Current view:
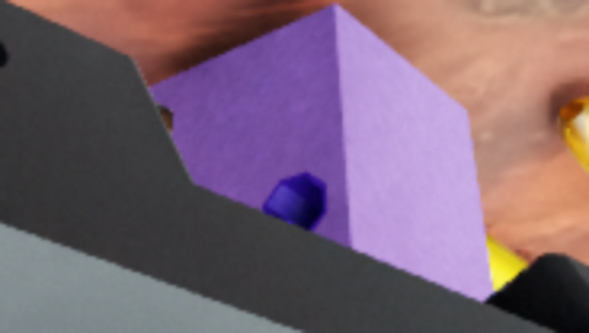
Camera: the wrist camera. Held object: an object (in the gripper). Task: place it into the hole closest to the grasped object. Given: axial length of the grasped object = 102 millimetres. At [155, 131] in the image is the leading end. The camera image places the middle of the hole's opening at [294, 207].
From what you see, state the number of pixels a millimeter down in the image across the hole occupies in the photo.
6.9

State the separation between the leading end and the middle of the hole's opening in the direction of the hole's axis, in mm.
28.4 mm

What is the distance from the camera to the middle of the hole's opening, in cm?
19.0 cm

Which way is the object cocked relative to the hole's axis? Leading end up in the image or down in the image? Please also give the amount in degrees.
Up, 8.0 deg

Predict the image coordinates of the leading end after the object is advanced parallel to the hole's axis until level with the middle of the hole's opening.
[286, 221]

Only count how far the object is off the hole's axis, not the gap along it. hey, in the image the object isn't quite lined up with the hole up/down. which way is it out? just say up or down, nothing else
down

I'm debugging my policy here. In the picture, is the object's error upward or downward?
Downward
